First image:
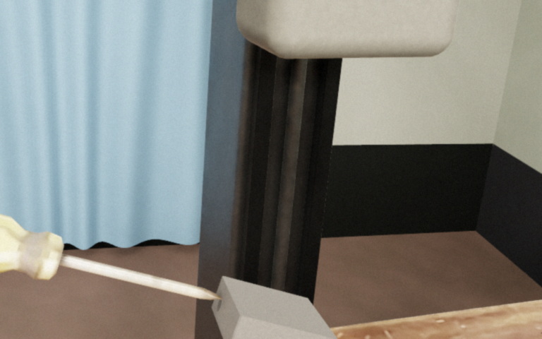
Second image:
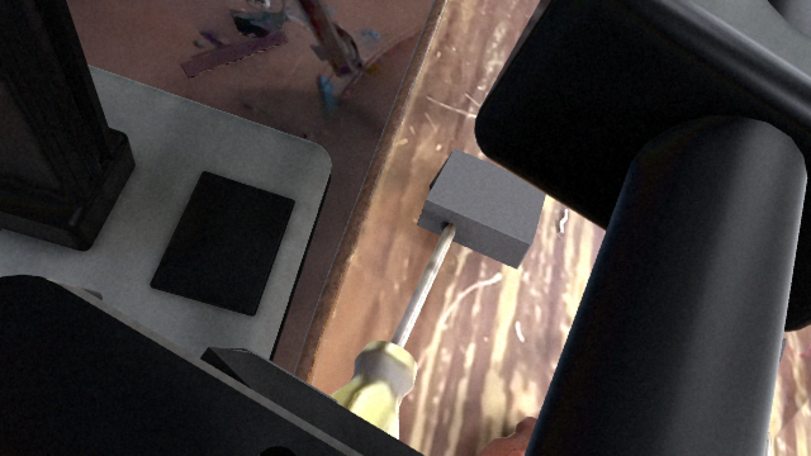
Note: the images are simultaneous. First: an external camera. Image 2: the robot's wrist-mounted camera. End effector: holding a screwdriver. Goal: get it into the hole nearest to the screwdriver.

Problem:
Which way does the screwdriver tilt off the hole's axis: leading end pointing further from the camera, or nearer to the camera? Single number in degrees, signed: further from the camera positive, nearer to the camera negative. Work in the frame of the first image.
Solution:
0
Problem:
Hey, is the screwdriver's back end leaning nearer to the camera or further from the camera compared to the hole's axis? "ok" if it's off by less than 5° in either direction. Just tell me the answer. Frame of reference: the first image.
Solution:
ok
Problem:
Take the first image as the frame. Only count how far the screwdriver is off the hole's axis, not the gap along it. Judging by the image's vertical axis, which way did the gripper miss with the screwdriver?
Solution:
Up
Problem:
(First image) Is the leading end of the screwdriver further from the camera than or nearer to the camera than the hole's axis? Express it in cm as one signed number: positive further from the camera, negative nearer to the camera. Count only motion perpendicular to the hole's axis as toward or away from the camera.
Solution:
-0.35
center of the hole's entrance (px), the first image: (219, 305)
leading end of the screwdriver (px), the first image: (221, 298)
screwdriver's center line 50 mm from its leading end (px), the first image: (107, 270)
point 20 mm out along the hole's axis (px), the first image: (175, 294)
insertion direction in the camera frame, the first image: [0.92, 0.28, 0.27]
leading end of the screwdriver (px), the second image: (453, 223)
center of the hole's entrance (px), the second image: (445, 227)
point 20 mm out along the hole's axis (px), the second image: (431, 257)
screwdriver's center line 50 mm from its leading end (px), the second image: (412, 310)
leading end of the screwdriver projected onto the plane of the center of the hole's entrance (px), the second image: (453, 222)
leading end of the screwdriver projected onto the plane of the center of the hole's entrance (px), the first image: (223, 298)
